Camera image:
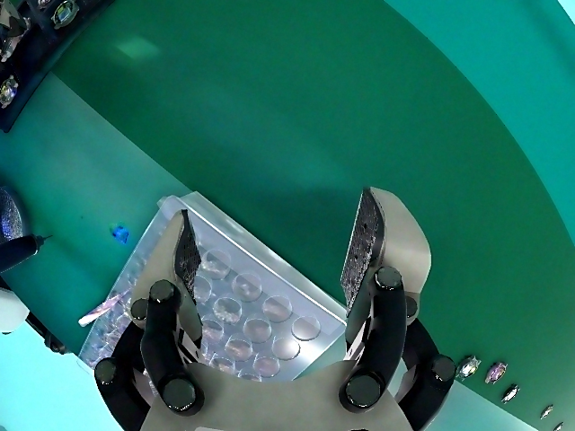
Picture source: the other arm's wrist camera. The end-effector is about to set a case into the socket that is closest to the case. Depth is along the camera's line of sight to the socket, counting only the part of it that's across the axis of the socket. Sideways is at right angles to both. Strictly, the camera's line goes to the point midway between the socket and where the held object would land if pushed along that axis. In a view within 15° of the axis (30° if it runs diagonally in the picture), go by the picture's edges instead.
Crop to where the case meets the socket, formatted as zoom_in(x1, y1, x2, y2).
zoom_in(0, 0, 110, 110)
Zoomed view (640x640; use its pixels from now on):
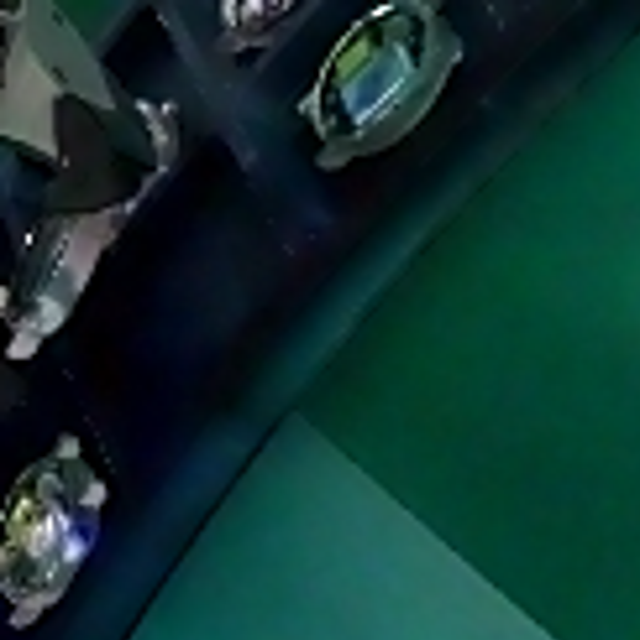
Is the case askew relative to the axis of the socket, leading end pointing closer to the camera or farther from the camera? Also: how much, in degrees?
17 degrees closer
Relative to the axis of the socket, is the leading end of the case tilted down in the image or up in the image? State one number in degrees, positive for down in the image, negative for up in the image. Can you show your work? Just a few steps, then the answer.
Leading end at (77, 260)
10 mm back along its center line: (42, 247)
If it were straight, that would be at (46, 249)
The difference has a component of 0.6 px up in the image
At about 4.82 px/mm, that's 0.6 / 4.82 = 0.1 mm
Its back end leans asin(0.1 / 10) = 1° that way, so its leading end points down in the image
Final answer: 1
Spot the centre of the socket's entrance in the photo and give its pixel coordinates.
(171, 295)
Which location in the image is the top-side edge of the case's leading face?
(115, 183)
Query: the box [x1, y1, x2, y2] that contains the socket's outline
[64, 123, 296, 479]
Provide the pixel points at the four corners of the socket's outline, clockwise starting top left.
(216, 123), (296, 264), (135, 479), (64, 326)
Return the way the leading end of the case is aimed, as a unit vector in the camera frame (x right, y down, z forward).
[0.22, -0.04, 0.97]
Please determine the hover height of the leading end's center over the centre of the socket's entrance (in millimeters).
32.1
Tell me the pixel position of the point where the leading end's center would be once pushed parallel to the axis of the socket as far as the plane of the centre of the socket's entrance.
(171, 295)
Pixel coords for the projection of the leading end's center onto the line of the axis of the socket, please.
(78, 260)
